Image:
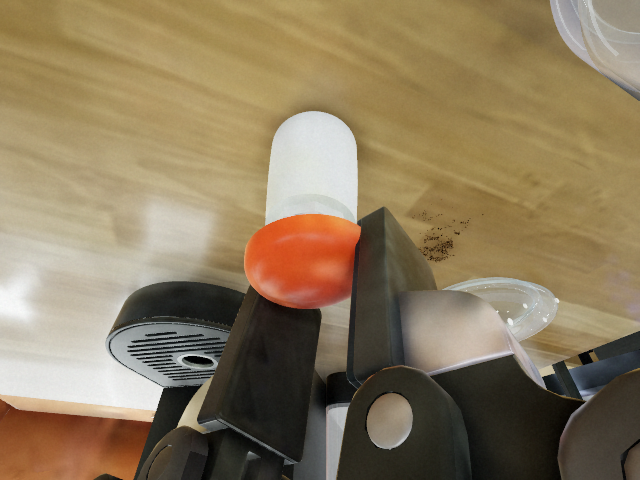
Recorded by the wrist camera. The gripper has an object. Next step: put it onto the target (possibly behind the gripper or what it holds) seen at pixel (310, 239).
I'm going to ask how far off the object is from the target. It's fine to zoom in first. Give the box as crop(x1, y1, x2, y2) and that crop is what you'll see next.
crop(130, 70, 420, 360)
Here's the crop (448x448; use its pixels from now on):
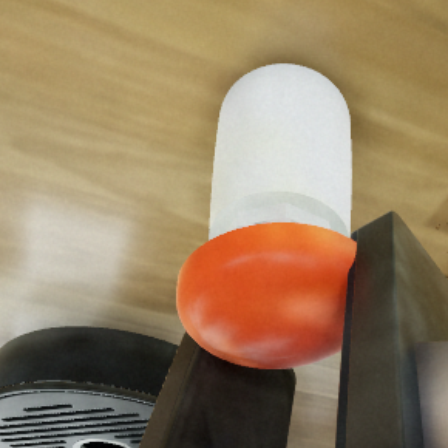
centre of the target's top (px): (278,261)
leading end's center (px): (277,286)
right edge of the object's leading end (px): (373,284)
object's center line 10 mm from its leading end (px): (281,346)
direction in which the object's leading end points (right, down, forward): [-0.07, -0.79, 0.61]
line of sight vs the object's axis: 55 degrees
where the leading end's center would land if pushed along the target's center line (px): (281,205)
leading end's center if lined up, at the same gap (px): (274,340)
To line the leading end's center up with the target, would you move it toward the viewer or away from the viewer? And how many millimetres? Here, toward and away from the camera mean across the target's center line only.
14.6 mm away
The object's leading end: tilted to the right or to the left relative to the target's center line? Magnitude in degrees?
5 degrees left
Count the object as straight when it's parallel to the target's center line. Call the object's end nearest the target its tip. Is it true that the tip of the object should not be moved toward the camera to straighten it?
Yes
